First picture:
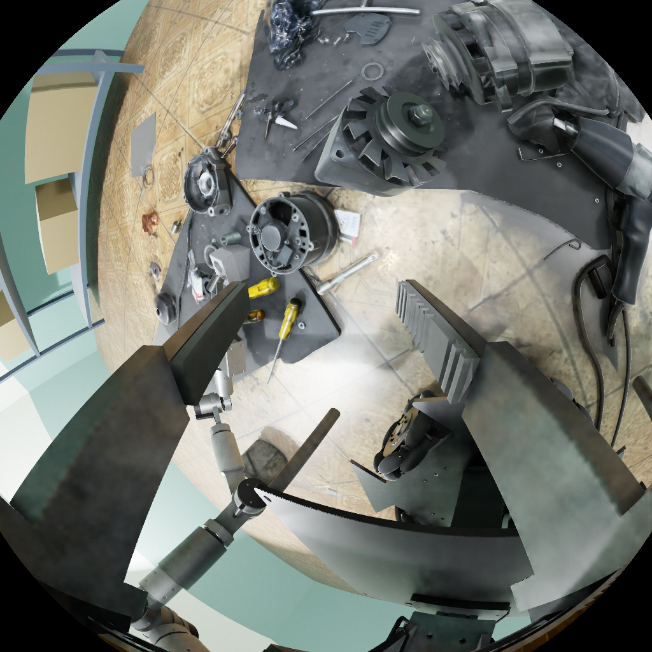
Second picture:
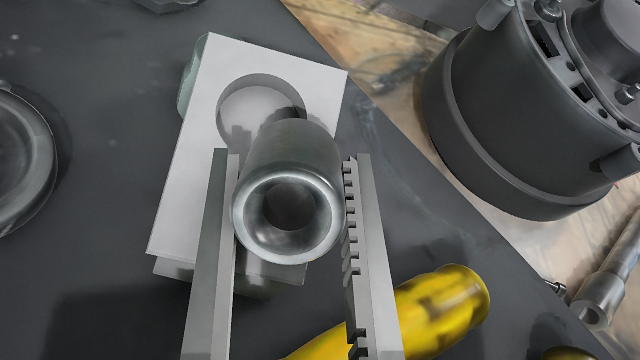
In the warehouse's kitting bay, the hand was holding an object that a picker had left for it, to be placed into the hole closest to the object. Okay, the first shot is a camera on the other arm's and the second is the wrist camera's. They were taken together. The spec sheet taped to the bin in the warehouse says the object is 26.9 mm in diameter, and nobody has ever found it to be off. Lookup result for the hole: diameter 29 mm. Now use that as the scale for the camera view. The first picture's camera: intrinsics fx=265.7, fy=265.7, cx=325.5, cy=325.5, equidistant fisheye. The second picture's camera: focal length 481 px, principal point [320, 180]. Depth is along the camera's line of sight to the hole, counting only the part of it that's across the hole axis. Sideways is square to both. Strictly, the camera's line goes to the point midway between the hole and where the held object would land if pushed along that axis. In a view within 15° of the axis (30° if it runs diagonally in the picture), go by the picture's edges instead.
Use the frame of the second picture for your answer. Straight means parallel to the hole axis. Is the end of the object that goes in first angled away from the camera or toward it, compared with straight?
away
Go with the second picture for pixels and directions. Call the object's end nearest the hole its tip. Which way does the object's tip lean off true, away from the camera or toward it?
Away
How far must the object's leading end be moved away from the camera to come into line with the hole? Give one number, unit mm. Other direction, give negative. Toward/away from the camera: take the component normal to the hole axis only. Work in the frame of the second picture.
12.0
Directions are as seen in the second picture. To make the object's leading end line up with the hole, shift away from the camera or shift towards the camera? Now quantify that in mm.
away, 12.0 mm
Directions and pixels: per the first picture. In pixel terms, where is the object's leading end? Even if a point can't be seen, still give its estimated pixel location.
[219, 276]
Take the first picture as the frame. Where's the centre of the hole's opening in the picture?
[217, 266]
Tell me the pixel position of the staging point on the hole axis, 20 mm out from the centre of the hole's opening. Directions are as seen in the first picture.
[210, 271]
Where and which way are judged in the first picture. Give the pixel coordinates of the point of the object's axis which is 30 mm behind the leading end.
[212, 289]
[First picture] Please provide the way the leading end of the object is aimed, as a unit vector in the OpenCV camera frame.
[0.52, -0.85, -0.04]
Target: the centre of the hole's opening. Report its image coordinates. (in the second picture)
[262, 116]
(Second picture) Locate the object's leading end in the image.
[294, 162]
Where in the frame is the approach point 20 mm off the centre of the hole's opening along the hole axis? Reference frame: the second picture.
[268, 94]
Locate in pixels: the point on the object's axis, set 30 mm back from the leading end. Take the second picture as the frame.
[288, 208]
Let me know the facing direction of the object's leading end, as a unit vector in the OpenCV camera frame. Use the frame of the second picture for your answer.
[0.00, -0.40, 0.92]
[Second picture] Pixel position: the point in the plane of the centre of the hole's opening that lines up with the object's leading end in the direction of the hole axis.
[290, 168]
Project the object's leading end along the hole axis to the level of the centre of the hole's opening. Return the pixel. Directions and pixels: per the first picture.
[223, 274]
